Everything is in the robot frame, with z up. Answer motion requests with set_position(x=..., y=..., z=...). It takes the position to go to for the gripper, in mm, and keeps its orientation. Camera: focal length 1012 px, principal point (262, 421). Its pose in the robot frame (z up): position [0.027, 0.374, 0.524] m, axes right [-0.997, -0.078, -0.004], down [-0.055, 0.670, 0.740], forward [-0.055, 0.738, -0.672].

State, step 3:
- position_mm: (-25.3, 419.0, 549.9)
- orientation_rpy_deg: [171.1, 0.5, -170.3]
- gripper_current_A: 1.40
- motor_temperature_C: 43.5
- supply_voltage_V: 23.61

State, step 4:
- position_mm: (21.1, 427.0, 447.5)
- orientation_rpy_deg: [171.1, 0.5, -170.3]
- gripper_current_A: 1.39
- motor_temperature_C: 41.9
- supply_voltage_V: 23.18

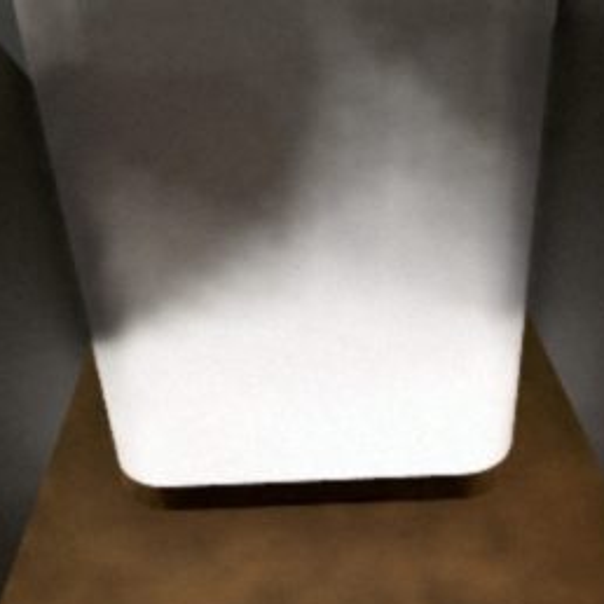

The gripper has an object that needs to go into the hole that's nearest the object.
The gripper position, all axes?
(21.1, 427.0, 447.5)
